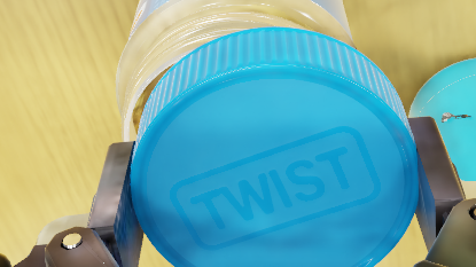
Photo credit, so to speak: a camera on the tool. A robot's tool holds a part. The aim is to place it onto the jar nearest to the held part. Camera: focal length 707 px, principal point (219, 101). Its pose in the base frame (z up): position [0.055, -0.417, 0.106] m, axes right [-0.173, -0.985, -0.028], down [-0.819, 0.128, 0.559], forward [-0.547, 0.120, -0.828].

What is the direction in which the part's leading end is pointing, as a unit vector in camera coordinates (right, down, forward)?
[0.03, -0.50, 0.87]
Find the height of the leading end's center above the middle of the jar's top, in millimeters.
4
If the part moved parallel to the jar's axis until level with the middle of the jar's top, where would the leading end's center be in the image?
(271, 140)
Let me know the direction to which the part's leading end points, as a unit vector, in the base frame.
[-0.07, 0.01, -1.00]
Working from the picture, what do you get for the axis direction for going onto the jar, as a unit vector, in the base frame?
[0.00, 0.00, -1.00]
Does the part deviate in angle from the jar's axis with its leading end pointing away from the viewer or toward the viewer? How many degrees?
4 degrees away
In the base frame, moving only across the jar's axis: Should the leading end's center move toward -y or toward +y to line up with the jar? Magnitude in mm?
9 mm +y
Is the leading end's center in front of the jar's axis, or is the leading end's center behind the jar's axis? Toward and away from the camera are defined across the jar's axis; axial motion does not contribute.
In front
